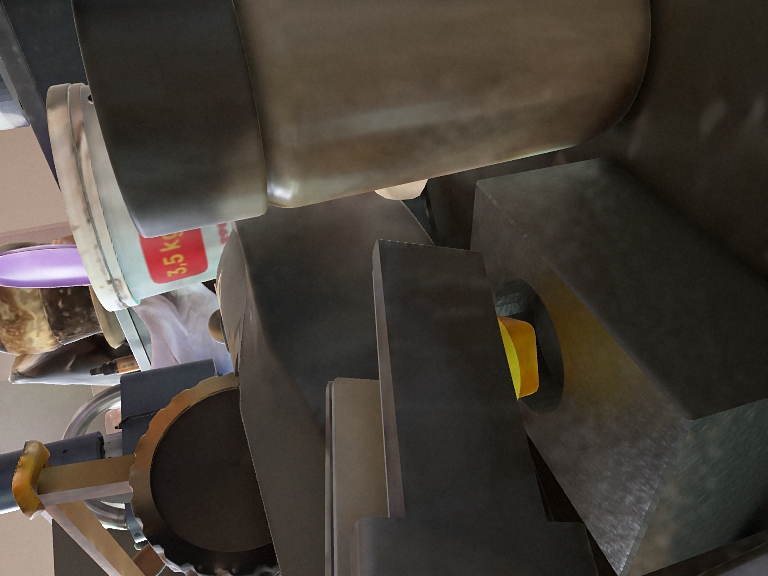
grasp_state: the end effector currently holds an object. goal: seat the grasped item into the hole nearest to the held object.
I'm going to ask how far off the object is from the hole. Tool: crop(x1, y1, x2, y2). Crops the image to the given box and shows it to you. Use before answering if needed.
crop(380, 220, 650, 490)
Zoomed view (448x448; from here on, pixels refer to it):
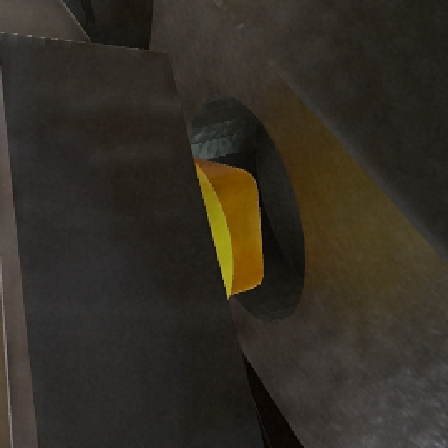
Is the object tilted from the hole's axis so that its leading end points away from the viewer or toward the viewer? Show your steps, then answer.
If it were straight, the object would be seen about 66° from end-on
It's seen about 55° from end-on
Its back end leans 66 - 55 = 11° toward the viewer, so its leading end points away from the viewer
=> Away
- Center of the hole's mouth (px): [241, 208]
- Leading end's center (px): [224, 219]
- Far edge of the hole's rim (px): [198, 219]
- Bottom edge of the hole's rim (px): [274, 323]
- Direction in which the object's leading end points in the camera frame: [0.88, -0.18, 0.43]
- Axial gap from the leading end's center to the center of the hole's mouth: 2.5 mm
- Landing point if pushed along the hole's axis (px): [241, 214]
